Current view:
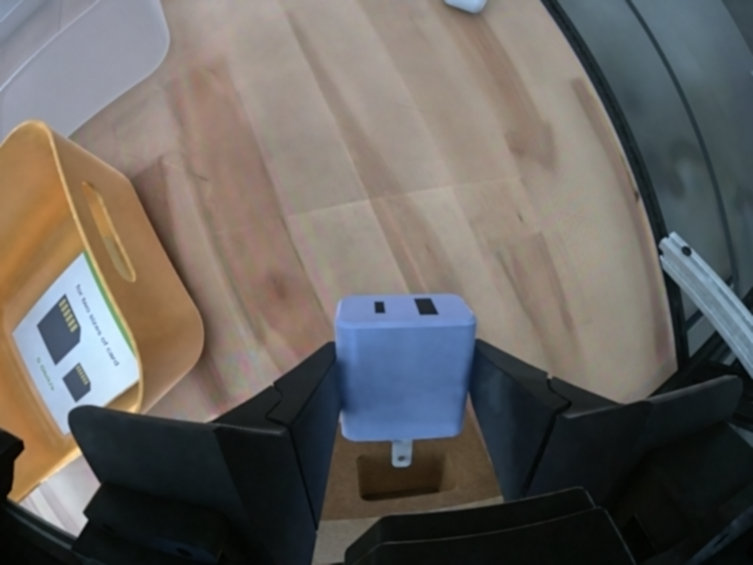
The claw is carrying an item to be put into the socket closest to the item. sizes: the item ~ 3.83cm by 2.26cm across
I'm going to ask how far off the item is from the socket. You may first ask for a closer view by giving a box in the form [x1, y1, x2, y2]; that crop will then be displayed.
[250, 225, 590, 565]
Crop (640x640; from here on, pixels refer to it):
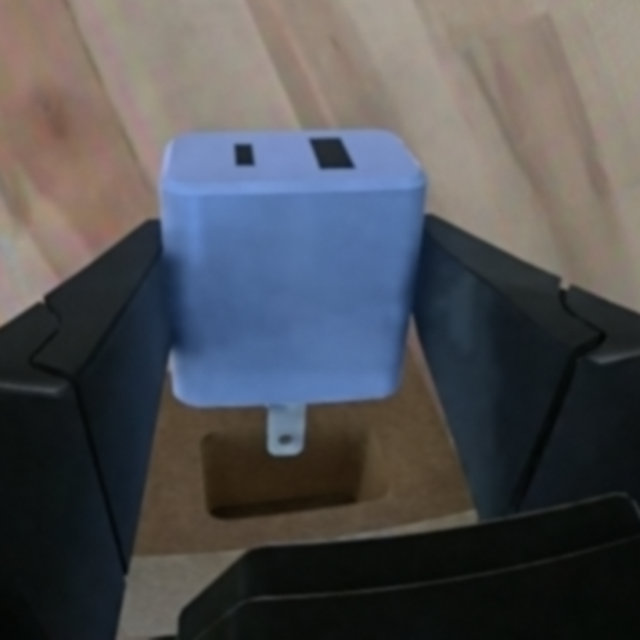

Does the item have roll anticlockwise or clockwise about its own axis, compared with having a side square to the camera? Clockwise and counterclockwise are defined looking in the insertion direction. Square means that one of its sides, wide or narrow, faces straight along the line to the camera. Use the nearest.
Anticlockwise

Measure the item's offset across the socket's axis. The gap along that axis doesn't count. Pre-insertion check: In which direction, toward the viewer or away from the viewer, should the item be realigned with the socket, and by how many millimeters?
Away from the viewer, 5.7 mm

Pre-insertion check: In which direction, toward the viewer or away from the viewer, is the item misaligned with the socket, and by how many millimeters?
Toward the viewer, 5.7 mm

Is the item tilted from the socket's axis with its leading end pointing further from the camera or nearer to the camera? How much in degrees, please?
Nearer, 7 degrees

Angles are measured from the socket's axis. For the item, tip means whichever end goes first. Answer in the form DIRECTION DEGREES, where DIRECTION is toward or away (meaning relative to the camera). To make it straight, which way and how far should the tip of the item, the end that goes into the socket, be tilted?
away 7

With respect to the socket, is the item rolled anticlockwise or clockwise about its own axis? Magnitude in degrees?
Clockwise, 4 degrees

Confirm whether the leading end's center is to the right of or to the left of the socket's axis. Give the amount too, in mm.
Left, 2.6 mm

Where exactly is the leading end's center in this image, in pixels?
x=282, y=428

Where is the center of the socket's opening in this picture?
x=292, y=466

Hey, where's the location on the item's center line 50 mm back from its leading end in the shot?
x=290, y=192

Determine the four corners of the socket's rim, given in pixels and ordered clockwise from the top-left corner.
x=196, y=432, x=368, y=412, x=396, y=496, x=204, y=522

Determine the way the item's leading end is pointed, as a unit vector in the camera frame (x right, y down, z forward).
[0.01, 0.95, 0.30]

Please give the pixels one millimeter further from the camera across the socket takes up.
3.6

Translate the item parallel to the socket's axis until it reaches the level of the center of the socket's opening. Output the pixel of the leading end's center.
x=279, y=486

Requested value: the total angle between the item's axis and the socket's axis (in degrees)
7 degrees
